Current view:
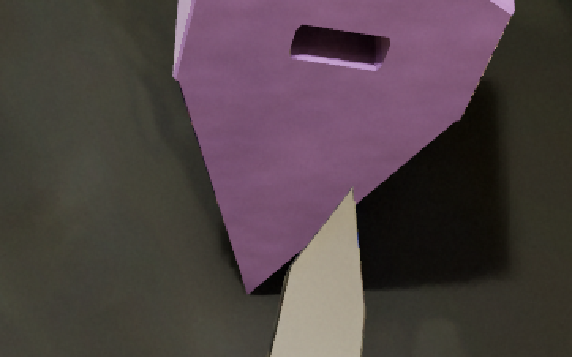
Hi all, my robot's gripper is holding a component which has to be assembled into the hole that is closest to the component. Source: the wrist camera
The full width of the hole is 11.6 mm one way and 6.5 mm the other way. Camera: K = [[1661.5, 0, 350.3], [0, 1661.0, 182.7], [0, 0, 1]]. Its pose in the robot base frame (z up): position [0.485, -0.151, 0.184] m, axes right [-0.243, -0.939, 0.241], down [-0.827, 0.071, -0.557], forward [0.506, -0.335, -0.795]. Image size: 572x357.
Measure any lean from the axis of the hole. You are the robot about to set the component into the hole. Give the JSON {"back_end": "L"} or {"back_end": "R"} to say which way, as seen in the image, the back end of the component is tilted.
{"back_end": "L"}

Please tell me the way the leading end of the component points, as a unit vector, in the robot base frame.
[0.90, -0.43, 0.04]

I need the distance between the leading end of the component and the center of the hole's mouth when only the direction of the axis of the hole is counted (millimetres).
18.5

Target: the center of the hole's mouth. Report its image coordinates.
x=339, y=48

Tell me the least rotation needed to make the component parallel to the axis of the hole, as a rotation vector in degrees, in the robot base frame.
[1, 2, 12]

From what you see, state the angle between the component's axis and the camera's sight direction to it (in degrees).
55

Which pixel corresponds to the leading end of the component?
x=350, y=191

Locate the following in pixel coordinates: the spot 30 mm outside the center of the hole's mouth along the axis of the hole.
x=340, y=257

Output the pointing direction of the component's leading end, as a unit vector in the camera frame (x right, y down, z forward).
[0.20, -0.80, 0.57]

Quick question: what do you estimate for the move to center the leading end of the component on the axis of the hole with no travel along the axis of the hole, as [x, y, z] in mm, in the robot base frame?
[0.5, 1.9, 3.3]

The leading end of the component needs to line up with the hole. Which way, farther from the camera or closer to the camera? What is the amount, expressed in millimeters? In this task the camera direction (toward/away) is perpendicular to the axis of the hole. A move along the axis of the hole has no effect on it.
3.7 mm closer

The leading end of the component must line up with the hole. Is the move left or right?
Left

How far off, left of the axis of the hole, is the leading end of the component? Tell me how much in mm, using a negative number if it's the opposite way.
-1.1

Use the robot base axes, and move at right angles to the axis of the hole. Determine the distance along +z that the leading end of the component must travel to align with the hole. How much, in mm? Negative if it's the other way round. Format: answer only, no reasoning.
3.3

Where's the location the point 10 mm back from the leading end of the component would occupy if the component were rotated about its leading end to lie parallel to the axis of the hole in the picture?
x=350, y=264

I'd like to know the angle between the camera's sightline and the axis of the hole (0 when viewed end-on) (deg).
50

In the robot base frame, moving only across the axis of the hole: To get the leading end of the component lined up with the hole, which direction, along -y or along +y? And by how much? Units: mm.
1.9 mm +y

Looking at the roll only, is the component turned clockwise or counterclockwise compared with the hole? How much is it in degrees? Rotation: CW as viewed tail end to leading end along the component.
2° counterclockwise

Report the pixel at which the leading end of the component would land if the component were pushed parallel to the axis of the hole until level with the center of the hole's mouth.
x=349, y=67
